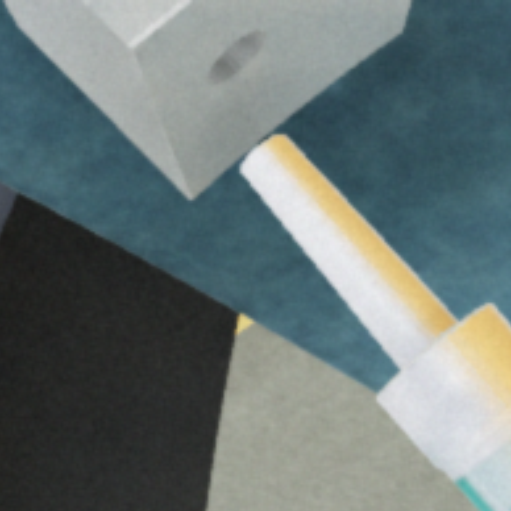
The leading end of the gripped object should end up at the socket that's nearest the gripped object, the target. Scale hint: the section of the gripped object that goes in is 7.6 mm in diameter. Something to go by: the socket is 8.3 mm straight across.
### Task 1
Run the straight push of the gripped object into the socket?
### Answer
No. Tilt the gripped object's rear end 3° right and 3° farther from the camera, pivoting on its leading end. Move the gripped object 5.3 mm right and 4.3 mm farther from the camera. Then push it straight in.
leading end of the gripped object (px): (262, 153)
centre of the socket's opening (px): (236, 57)
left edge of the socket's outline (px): (208, 83)
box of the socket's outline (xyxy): [207, 30, 265, 84]
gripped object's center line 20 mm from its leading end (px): (373, 281)
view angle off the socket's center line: 68°
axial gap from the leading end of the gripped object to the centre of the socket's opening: 12.7 mm
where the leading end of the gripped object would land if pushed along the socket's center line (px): (191, 81)
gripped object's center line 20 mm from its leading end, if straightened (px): (382, 275)
